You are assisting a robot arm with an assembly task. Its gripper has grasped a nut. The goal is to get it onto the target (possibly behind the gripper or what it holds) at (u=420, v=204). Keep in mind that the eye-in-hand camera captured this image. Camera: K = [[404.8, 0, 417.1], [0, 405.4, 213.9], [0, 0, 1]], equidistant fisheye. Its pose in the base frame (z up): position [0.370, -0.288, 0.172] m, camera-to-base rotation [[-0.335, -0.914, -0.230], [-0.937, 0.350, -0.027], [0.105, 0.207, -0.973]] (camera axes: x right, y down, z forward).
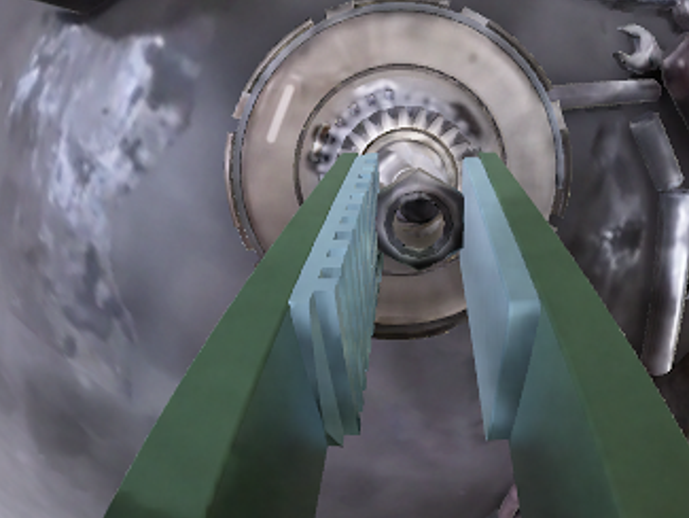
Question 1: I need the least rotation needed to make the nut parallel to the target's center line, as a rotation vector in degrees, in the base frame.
[6, -2, 0]
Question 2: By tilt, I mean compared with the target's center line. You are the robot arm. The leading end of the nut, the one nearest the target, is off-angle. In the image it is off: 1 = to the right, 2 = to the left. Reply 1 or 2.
1
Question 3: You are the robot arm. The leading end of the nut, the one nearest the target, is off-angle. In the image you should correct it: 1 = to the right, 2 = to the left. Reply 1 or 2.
2
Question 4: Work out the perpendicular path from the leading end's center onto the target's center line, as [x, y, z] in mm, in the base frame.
[1.7, -1.2, 0.0]
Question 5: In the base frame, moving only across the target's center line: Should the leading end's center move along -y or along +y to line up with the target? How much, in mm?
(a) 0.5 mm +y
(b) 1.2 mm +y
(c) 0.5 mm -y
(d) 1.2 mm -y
d
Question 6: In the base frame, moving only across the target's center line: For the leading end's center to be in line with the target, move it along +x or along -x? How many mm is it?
1.7 mm +x
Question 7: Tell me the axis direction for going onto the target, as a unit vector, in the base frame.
[0.00, 0.00, -1.00]
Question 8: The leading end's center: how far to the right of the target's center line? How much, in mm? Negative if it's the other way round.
-0.5
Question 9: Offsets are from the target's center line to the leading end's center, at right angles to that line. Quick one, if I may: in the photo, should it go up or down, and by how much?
Up, 2.0 mm
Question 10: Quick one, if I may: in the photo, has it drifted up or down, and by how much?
Down, 2.0 mm
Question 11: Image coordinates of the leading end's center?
(419, 215)
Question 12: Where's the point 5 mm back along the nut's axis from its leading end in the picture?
(418, 220)
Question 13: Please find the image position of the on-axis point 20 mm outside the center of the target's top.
(435, 227)
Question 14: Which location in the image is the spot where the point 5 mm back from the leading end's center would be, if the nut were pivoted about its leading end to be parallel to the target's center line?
(421, 220)
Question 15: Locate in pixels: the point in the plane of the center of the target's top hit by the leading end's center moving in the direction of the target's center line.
(418, 213)
